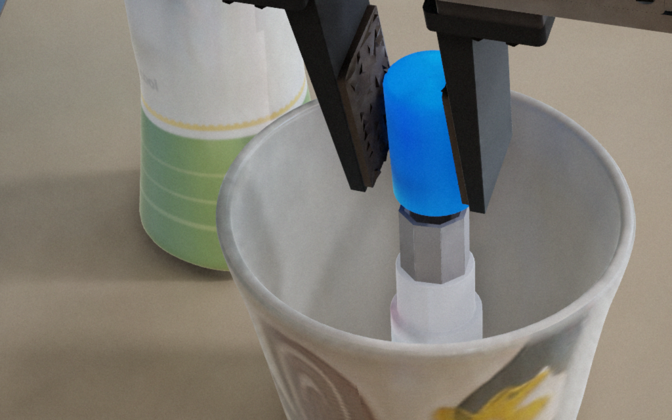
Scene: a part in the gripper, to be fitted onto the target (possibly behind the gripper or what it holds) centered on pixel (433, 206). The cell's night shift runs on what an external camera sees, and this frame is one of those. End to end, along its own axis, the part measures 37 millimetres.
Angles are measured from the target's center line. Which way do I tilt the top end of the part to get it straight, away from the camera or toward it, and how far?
Away from the camera, 5 degrees
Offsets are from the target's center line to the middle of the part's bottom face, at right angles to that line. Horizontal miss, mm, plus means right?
1 mm
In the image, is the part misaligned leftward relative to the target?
No
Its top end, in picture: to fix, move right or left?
right
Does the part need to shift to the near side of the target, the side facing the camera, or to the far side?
near
